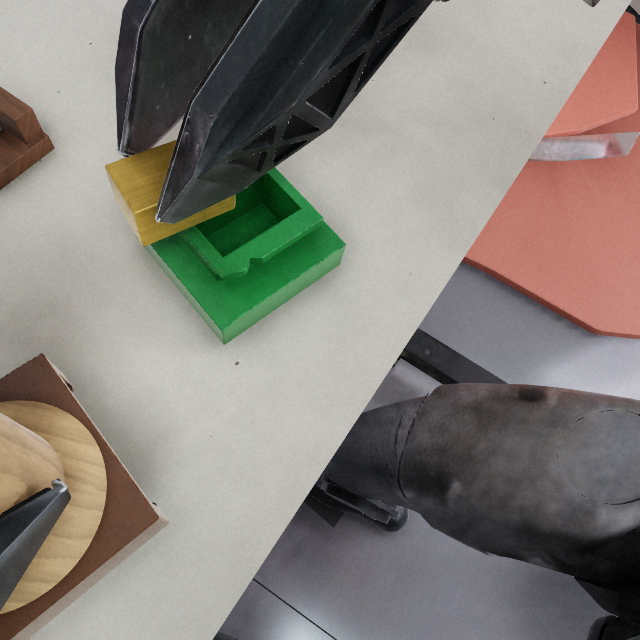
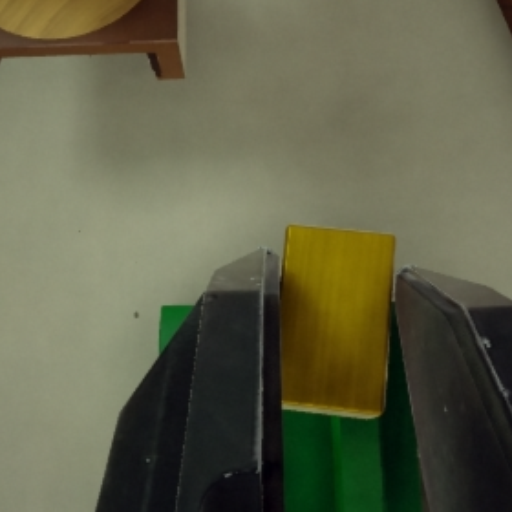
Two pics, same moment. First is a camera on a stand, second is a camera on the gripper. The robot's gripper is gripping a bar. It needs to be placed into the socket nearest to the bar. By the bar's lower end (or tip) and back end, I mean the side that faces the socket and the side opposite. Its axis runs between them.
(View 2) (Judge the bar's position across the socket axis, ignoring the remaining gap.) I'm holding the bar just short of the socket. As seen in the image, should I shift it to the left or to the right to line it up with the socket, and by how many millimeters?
To the left, 6.6 mm
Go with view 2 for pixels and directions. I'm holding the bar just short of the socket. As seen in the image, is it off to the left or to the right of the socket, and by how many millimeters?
To the right, 6.6 mm
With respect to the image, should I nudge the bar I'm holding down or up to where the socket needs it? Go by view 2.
down
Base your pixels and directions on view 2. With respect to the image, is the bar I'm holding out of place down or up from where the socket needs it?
up
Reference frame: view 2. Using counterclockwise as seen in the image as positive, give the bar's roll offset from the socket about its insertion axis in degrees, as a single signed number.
-8
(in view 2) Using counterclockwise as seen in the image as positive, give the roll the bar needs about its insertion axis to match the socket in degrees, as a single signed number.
8
